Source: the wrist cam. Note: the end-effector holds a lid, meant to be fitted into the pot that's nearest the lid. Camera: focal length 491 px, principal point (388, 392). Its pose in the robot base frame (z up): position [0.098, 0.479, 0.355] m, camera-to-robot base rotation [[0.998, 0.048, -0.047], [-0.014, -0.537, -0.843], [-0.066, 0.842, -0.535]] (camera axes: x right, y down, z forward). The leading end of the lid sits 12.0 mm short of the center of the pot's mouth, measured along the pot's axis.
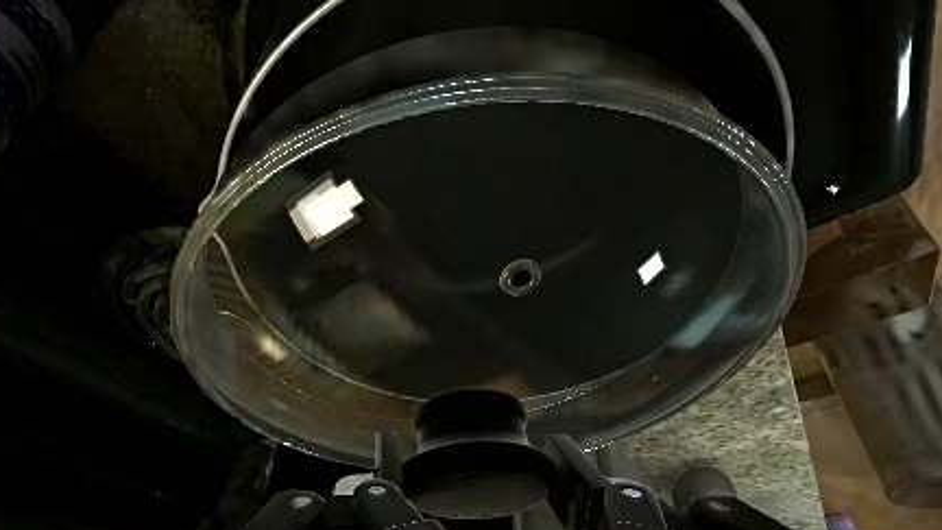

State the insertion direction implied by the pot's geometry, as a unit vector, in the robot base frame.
[0.00, 0.00, -1.00]
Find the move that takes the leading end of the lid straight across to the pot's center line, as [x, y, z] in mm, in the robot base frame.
[6.9, 9.2, 0.0]
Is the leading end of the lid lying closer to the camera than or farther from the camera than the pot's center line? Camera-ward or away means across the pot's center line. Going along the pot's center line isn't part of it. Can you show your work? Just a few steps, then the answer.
Leading end at (458, 307), pot at (477, 269)
Gap along the axis ≈ 12.0 mm
Pushed straight in, it lands at (458, 285)
Its miss has a component of 14.7 px farther from the camera
Scale that way ≈ 1.8 px/mm
Offset = 14.7 / 1.8 = 8.2 mm
So: Farther
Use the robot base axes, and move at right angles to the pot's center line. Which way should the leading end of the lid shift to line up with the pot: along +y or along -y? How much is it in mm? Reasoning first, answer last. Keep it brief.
Move right ≈ 8.1 mm, along [0.99, 0.14, 0.00]
Move farther from the camera ≈ -8.2 mm, along [0.14, -0.99, 0.00]
y: 8.1 × 0.14 + -8.2 × -0.99 = 9.3 mm
So: +y, 9.3 mm
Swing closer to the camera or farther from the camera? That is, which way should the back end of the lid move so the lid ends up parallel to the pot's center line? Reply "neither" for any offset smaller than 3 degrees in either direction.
neither
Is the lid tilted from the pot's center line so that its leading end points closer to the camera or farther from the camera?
Closer
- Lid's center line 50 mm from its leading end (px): (468, 416)
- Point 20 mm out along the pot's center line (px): (479, 307)
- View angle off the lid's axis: 50 degrees
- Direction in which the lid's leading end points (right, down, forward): [0.00, -0.86, 0.51]
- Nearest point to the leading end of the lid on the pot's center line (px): (478, 291)
